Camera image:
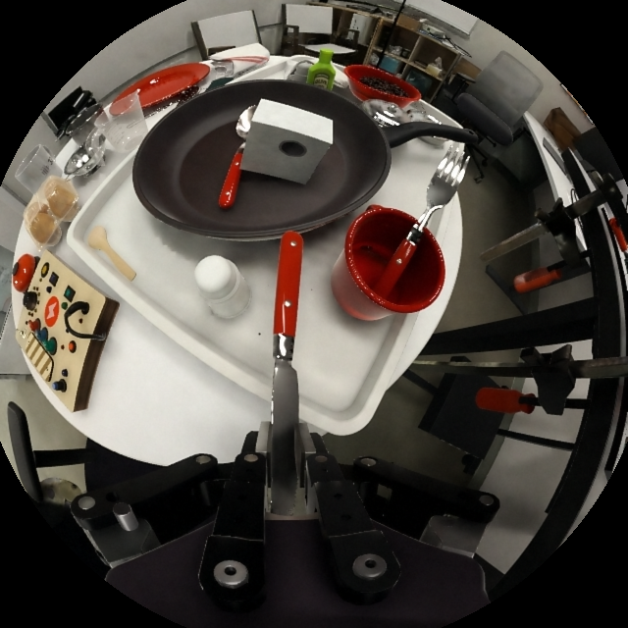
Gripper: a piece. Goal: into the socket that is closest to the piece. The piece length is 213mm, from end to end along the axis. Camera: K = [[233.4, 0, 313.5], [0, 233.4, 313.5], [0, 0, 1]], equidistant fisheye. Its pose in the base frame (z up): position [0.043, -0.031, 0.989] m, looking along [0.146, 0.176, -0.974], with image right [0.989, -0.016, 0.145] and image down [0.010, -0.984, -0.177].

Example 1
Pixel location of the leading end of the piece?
[293, 233]
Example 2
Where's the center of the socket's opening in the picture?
[292, 148]
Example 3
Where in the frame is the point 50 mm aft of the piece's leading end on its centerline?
[288, 284]
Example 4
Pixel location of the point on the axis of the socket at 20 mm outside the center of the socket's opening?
[290, 160]
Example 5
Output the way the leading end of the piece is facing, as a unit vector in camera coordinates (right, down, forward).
[0.01, -0.90, 0.44]
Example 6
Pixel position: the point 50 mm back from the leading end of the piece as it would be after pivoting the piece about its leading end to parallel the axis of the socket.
[287, 292]
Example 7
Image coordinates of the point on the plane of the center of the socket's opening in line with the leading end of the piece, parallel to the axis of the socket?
[302, 150]
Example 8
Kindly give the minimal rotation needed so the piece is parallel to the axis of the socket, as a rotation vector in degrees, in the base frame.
[15, -1, 0]
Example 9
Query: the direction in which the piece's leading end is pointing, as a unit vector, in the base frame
[0.07, 0.96, -0.27]
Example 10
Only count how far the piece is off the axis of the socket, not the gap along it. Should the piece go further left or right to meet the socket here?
left
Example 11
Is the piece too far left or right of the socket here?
right
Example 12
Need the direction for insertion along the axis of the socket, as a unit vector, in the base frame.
[0.07, 1.00, 0.00]
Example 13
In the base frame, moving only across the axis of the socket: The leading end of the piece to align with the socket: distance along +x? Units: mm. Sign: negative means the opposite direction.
-10.4
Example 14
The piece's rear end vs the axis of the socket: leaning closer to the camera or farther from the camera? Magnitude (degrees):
Closer, 15°
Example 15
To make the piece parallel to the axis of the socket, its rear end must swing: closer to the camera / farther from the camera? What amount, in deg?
Farther, 15°
